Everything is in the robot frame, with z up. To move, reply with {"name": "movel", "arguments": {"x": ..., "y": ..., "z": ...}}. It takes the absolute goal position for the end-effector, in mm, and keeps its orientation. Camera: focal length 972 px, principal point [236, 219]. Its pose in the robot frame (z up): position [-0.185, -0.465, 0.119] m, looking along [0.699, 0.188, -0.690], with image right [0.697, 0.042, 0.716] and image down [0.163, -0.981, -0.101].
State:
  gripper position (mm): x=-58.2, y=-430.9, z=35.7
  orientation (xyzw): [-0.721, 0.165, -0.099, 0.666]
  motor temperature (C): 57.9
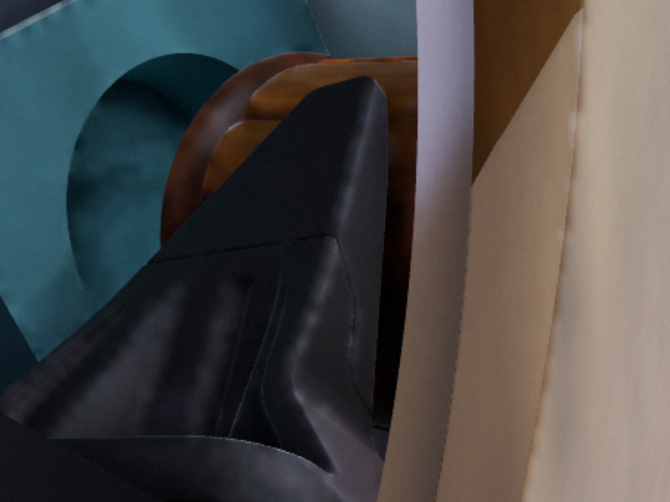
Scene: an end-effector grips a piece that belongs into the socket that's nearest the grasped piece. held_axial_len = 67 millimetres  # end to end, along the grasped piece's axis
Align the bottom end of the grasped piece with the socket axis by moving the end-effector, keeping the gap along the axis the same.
{"name": "movel", "arguments": {"x": -57.8, "y": -425.8, "z": 35.7}}

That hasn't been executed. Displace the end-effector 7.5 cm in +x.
{"name": "movel", "arguments": {"x": 16.8, "y": -430.9, "z": 35.7}}
